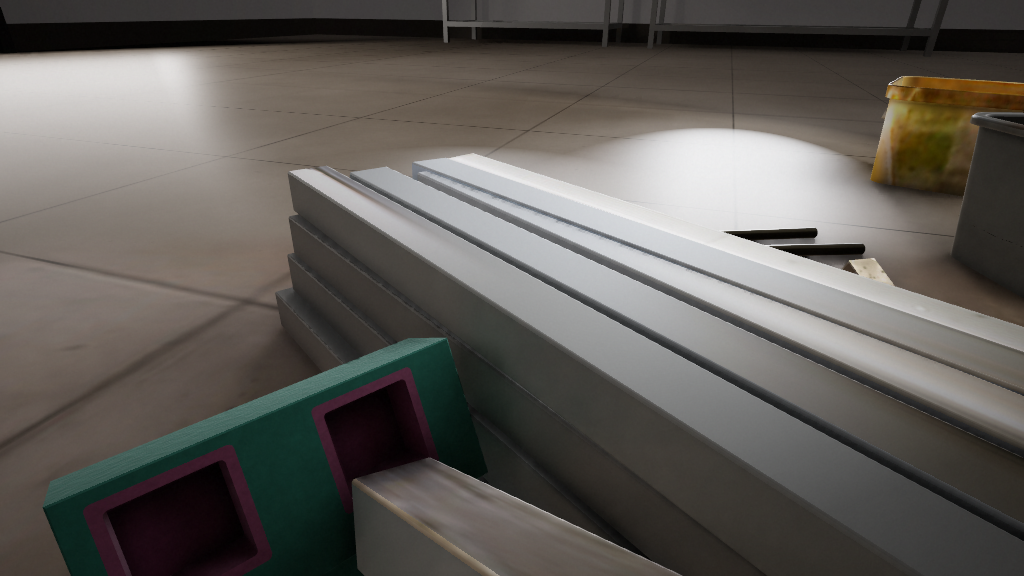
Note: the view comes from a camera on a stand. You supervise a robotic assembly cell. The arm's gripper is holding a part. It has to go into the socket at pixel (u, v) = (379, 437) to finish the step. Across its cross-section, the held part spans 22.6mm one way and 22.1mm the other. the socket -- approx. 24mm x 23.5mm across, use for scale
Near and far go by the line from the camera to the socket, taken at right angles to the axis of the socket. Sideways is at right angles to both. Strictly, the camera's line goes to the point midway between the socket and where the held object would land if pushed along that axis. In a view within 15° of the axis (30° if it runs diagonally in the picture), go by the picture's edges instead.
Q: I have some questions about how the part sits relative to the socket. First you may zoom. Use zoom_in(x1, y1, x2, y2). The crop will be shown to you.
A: zoom_in(170, 206, 540, 576)
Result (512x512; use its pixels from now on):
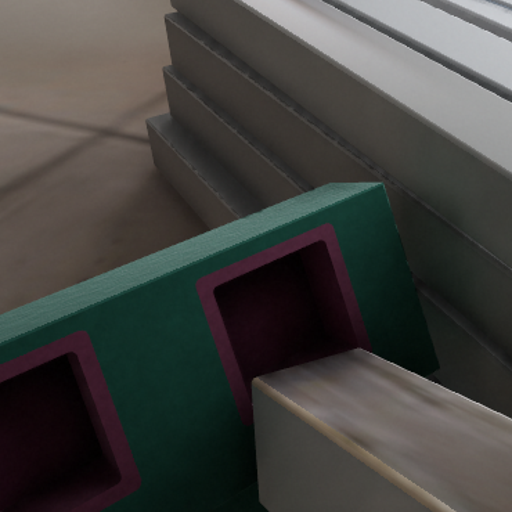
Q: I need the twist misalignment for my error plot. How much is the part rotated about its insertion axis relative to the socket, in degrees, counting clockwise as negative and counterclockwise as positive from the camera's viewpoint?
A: -13°
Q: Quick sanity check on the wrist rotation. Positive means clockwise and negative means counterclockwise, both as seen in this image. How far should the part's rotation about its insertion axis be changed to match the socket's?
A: -13°
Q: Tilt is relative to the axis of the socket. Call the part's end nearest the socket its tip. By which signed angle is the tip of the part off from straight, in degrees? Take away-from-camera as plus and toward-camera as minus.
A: -2°
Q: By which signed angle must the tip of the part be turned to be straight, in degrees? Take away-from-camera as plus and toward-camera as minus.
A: +2°
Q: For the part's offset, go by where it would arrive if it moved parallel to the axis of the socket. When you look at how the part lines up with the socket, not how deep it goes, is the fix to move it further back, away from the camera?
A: No
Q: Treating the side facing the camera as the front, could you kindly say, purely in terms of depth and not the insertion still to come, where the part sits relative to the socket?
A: Behind it
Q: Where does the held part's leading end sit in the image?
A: (313, 422)
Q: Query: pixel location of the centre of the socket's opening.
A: (289, 320)
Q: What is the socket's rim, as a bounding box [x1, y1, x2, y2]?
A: [211, 238, 359, 408]
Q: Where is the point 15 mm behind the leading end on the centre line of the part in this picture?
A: (353, 450)
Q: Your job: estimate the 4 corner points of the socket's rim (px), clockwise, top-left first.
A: (211, 288), (324, 238), (359, 348), (252, 408)
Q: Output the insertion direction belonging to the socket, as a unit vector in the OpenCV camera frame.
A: [-0.60, 0.07, 0.80]
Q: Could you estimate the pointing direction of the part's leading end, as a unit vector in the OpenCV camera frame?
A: [-0.61, 0.01, 0.79]
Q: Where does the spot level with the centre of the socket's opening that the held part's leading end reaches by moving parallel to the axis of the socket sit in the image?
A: (296, 412)
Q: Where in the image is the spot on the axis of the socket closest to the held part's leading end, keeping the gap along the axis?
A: (306, 326)
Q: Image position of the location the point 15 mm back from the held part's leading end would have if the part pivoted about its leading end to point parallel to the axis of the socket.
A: (352, 444)
